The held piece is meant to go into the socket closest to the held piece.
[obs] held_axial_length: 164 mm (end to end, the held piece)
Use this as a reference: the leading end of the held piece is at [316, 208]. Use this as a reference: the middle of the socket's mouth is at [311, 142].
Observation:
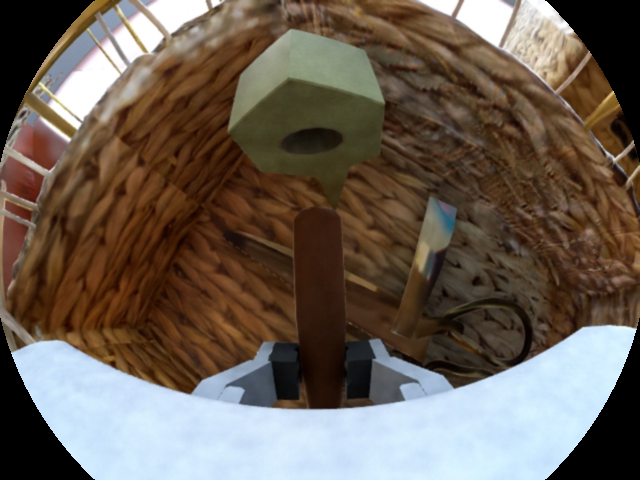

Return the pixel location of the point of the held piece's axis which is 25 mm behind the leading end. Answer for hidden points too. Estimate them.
[318, 281]

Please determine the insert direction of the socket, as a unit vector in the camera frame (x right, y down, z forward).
[-0.07, -0.97, 0.22]

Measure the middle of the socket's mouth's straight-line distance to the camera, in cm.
8.6 cm

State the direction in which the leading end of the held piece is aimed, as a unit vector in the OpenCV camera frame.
[-0.03, -1.00, -0.04]

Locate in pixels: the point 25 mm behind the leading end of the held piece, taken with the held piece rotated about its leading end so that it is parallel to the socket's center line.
[321, 282]

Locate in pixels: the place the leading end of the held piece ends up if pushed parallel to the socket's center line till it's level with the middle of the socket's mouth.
[312, 148]

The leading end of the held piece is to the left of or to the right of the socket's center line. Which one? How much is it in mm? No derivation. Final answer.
0.3 mm right

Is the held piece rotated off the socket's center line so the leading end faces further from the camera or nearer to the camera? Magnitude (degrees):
15 degrees nearer

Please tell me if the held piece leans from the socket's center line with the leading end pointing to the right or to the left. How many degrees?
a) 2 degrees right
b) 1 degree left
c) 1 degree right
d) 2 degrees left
a

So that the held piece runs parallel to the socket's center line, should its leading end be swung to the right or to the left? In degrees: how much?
2 degrees left

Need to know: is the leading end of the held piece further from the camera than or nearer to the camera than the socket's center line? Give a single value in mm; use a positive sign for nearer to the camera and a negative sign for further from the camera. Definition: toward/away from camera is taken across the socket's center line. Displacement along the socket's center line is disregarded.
-4.3

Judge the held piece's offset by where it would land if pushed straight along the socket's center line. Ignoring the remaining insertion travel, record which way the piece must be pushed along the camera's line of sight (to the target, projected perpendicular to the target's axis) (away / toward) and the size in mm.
Toward, 4.3 mm

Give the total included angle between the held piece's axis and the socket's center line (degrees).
15
